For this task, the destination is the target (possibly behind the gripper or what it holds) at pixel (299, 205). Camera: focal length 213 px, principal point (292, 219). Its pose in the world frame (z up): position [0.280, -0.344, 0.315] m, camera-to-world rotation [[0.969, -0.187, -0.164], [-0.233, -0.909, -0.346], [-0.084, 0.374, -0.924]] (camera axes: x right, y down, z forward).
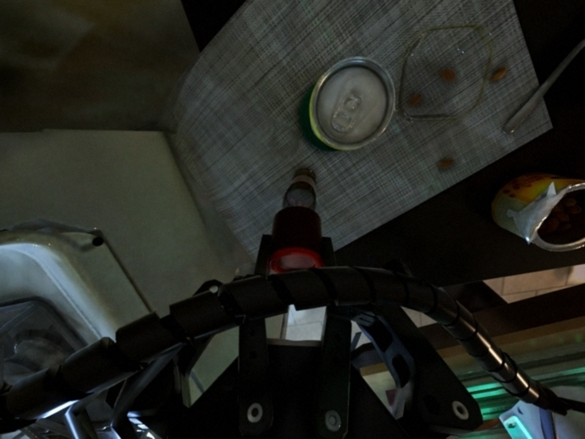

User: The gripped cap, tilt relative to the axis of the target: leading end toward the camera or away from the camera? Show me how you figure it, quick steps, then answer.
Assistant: Leading end at (297, 223)
30 mm back along its center line: (296, 255)
If it were straight, that would be at (294, 240)
The difference has a component of 16.2 px away from the camera
At about 1.28 px/mm, that's 16.2 / 1.28 = 12.7 mm
Its rear end leans asin(12.7 / 30) = 25° that way, so its leading end points toward the camera
=> toward

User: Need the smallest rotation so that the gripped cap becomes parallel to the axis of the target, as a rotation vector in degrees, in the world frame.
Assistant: [-26, 3, 0]

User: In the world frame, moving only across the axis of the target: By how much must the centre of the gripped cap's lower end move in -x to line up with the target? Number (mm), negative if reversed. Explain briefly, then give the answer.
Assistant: Move right ≈ -0.8 mm, along [0.93, -0.38, 0.00]
Move away from the camera ≈ -2.2 mm, along [-0.38, -0.93, 0.00]
x: -0.8 × 0.93 + -2.2 × -0.38 = 0.1 mm
=> -0.1

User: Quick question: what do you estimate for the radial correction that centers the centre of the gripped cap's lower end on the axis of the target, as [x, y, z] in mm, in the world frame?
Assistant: [0.1, 2.4, 0.0]

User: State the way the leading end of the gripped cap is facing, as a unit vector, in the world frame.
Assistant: [0.05, 0.44, -0.90]

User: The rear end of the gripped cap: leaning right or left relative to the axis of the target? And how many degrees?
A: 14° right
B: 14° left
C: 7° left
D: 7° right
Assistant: D

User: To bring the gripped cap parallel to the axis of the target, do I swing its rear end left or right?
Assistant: left
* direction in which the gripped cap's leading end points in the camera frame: [0.02, -0.74, 0.67]

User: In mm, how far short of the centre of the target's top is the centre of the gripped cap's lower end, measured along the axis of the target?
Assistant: Can't tell exactly from this far: about 22 to 44 mm. A closer look would help.
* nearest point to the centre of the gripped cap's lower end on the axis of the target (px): (296, 220)
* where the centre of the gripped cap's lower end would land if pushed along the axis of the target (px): (299, 207)
